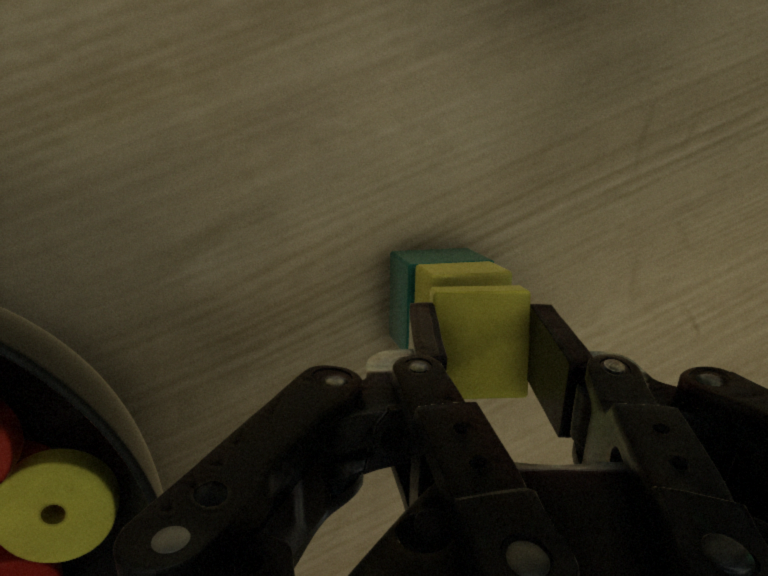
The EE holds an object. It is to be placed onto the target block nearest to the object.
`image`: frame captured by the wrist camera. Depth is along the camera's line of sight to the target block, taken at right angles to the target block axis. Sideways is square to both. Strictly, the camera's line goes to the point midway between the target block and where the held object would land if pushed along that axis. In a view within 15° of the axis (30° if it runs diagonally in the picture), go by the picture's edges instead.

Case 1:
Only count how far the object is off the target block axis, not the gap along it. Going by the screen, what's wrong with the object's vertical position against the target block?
It's low

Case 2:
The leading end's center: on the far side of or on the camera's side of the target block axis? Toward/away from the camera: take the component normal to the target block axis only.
Camera's side

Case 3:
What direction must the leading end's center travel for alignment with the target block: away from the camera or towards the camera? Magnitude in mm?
1 mm away

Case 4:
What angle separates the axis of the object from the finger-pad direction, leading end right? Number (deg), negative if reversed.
0
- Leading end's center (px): (474, 337)

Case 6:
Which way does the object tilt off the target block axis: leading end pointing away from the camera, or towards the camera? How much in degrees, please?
14 degrees away

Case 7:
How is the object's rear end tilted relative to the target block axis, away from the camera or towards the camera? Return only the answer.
Towards
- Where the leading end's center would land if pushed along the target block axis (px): (463, 327)
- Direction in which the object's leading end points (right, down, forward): [-0.03, -0.16, 0.99]
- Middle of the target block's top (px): (470, 322)
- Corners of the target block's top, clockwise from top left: (431, 275), (514, 271), (506, 365), (427, 372)

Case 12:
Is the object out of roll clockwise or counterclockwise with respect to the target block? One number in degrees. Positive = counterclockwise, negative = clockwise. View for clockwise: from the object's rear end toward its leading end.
1

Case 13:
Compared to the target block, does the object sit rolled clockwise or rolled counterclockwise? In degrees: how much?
1 degree counterclockwise
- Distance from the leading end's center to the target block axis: 3 mm
